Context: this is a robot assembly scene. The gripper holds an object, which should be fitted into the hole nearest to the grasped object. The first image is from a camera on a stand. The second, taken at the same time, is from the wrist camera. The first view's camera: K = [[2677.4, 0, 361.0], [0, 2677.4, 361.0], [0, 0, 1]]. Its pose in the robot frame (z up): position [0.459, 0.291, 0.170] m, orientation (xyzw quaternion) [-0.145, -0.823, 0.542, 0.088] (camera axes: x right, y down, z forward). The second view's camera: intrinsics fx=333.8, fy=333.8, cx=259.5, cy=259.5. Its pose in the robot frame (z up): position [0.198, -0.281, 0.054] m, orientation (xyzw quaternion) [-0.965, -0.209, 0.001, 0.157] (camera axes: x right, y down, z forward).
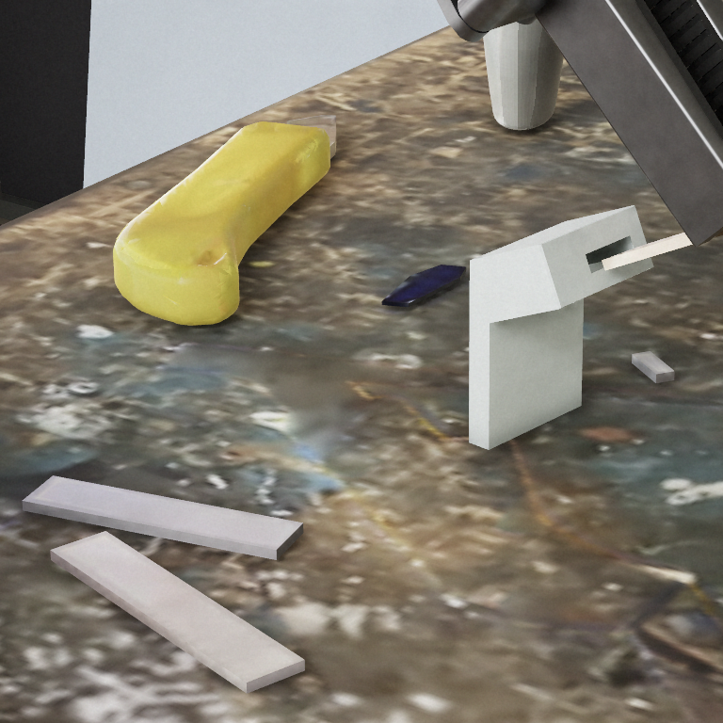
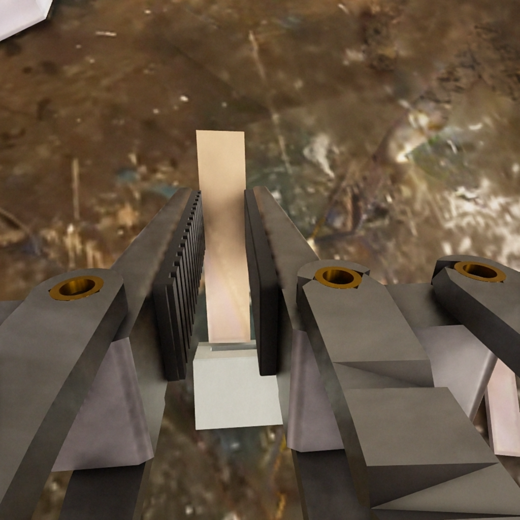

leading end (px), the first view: [622, 258]
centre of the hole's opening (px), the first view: [610, 254]
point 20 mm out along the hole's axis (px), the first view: [670, 241]
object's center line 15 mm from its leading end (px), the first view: [666, 244]
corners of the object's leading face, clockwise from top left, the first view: [601, 260], [640, 246], [643, 256], [605, 270]
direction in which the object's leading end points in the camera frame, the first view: [-0.64, 0.19, 0.74]
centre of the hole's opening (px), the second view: [235, 347]
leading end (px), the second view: [229, 341]
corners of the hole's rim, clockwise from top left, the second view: [211, 346], [258, 344], [259, 349], [210, 351]
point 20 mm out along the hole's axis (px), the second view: [233, 293]
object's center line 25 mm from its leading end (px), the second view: [227, 275]
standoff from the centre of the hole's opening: 1.7 mm
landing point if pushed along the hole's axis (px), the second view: [230, 346]
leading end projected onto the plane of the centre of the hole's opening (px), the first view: [617, 259]
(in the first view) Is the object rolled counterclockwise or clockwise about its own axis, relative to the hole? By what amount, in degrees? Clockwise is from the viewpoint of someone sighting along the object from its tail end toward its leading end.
2° clockwise
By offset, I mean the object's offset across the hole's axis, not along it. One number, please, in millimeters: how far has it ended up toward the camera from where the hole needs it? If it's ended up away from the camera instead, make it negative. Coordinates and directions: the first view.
-2.1 mm
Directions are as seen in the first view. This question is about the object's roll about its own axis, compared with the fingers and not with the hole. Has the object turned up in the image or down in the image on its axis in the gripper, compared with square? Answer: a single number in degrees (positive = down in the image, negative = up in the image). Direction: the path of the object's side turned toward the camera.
-2
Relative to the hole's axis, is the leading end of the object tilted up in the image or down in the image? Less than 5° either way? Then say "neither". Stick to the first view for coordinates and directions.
neither
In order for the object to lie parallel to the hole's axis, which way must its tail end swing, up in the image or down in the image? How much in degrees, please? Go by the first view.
4° down
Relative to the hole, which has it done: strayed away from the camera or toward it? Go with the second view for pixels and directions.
away
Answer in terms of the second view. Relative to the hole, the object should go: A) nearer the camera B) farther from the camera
A
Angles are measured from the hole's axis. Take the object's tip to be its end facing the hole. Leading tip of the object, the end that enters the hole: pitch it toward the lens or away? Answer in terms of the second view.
Toward the lens
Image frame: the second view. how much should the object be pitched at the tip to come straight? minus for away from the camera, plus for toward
+3°
